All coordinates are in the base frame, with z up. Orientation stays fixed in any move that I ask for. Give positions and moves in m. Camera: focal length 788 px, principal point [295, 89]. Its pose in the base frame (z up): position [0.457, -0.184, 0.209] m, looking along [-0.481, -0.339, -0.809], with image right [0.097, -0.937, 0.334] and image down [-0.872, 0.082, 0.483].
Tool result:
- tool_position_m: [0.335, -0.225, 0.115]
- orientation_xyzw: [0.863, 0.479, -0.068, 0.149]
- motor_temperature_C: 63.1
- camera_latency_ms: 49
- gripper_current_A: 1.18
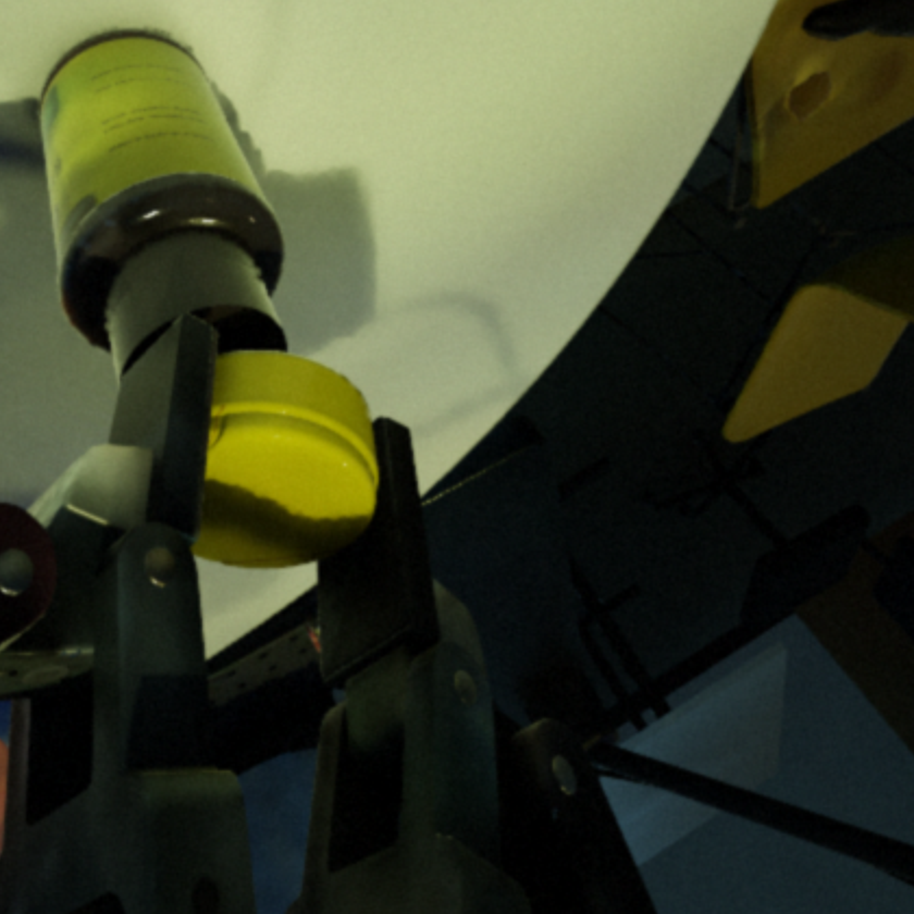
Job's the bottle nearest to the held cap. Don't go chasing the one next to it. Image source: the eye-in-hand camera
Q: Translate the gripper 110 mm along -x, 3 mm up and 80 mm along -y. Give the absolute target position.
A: [0.225, -0.305, 0.118]
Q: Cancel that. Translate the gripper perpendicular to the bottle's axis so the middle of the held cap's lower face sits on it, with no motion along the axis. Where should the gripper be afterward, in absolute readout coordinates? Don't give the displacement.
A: [0.338, -0.217, 0.115]
